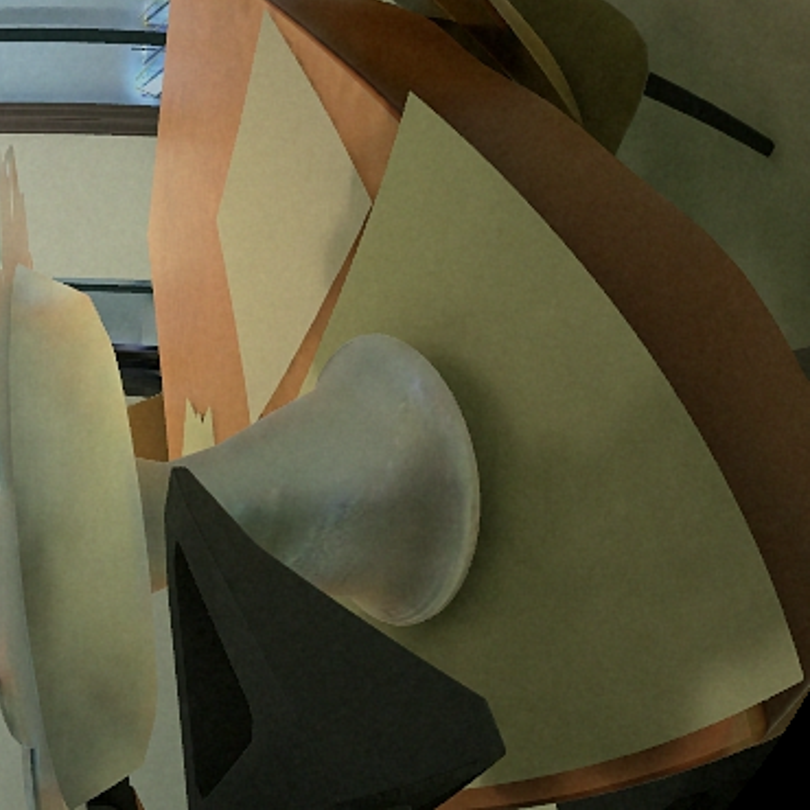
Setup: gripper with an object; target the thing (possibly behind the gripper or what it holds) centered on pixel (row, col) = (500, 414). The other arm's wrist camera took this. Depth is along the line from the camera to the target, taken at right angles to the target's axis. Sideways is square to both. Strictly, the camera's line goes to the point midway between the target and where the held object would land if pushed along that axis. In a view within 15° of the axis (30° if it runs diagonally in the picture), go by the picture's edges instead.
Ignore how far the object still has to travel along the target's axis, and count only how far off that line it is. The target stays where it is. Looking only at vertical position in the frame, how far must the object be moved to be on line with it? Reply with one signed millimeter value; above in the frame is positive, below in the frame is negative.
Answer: -11.3 mm
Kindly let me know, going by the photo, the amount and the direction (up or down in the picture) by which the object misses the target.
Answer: Up, 11.3 mm
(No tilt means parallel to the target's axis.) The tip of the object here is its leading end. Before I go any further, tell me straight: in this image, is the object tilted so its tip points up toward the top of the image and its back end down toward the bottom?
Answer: Yes
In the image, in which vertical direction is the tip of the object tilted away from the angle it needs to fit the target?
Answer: Up
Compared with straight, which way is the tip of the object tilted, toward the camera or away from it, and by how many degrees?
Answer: Away from the camera, 2°
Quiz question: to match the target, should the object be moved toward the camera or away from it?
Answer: Toward it
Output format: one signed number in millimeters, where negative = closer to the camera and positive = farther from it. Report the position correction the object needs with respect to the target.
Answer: -7.0
